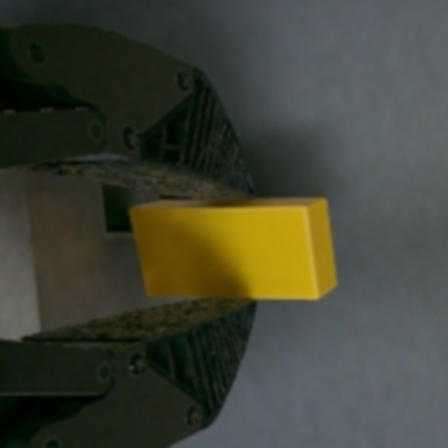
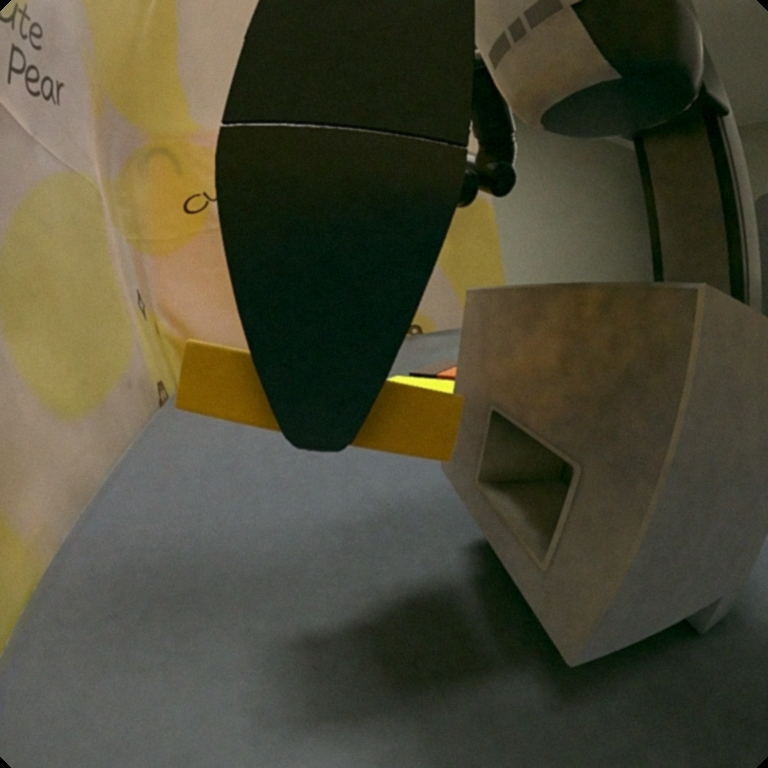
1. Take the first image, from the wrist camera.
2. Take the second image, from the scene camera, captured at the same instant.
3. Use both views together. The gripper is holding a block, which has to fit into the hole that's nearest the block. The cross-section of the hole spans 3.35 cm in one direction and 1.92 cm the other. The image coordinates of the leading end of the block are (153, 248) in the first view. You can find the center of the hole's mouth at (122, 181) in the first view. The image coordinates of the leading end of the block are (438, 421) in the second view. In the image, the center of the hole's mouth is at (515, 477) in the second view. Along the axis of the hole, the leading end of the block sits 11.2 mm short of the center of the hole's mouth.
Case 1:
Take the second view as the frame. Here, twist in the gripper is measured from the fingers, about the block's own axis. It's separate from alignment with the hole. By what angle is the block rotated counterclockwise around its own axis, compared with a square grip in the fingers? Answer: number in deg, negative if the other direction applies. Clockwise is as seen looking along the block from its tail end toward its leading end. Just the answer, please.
14
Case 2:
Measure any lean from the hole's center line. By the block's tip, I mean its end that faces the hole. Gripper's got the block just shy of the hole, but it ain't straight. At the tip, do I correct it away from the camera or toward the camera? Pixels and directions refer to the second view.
Toward
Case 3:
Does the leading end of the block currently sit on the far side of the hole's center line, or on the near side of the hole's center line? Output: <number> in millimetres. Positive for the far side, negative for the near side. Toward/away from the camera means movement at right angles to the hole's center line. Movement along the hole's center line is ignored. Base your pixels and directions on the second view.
19
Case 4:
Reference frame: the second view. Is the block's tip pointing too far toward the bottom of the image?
Yes
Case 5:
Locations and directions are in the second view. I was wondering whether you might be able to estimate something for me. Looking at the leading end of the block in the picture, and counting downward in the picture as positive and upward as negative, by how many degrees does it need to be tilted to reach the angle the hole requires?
-7°
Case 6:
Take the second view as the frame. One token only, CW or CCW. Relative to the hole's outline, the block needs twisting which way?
CW
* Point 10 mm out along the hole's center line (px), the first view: (152, 180)
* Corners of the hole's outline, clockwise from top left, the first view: (95, 123), (136, 131), (145, 232), (106, 234)
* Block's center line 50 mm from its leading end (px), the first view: (300, 248)
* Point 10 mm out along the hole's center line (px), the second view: (471, 477)
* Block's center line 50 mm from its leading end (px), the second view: (230, 379)
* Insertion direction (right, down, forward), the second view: [0.98, 0.08, 0.16]
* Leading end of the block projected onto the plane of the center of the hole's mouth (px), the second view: (480, 423)
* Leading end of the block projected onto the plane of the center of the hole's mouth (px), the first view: (119, 249)
